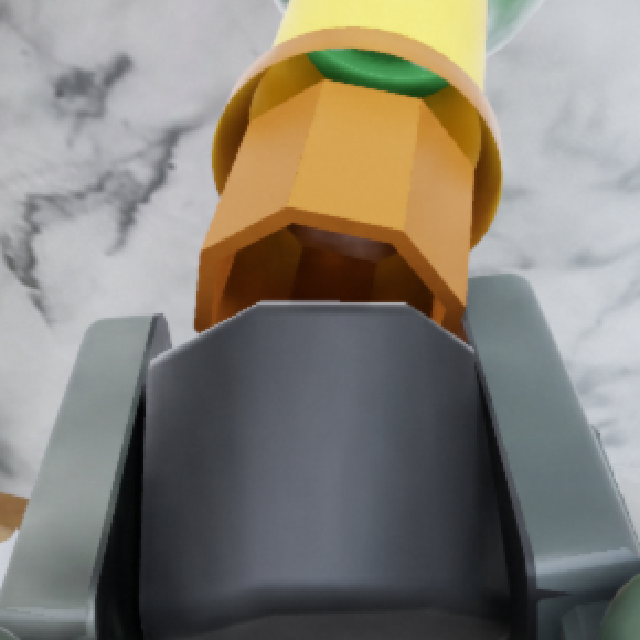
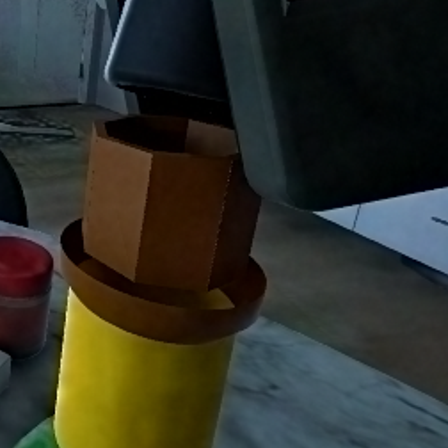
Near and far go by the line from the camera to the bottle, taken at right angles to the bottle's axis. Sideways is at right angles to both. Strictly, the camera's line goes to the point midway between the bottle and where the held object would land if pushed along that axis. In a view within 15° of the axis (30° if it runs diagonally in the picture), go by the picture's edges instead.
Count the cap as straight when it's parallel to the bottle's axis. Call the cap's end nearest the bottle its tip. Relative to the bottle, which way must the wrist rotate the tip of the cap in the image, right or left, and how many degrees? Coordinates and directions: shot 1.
Right, 14 degrees
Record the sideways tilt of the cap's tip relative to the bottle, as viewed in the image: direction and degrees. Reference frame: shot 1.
Left, 14°
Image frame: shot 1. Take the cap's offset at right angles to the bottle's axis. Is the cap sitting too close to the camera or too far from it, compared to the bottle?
Too far
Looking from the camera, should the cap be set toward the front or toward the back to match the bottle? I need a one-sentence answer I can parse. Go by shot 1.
It should be set toward the front.
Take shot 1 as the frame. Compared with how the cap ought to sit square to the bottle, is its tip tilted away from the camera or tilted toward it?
Toward it
